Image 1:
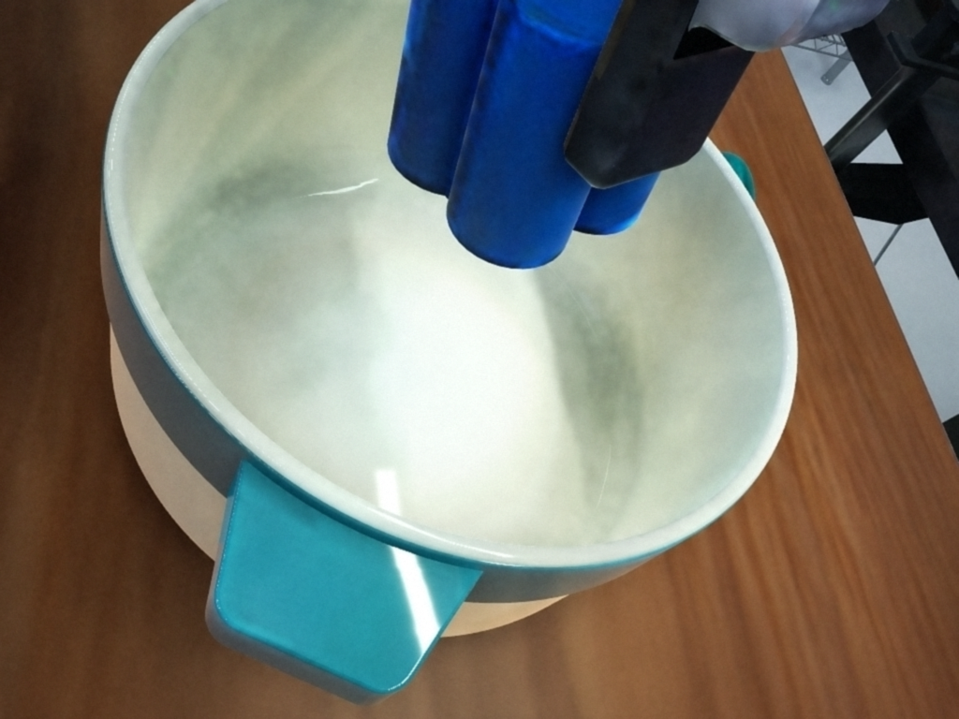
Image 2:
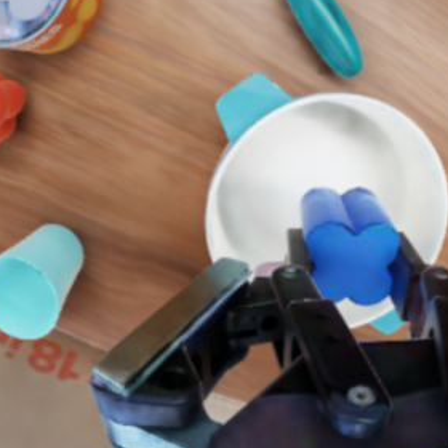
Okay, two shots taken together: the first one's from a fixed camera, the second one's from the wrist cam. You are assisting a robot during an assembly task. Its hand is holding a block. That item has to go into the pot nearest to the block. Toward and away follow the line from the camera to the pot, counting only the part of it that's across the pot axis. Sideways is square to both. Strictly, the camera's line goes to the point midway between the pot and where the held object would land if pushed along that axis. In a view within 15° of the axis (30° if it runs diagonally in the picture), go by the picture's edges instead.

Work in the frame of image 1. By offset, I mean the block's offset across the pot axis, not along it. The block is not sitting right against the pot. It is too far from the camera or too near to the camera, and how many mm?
Too far from the camera, by 3.0 mm.

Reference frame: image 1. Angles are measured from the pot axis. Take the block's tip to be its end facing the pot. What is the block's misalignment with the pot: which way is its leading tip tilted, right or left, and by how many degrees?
Right, 9.8 degrees

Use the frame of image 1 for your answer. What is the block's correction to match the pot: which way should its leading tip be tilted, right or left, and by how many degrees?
Left, 9.8 degrees
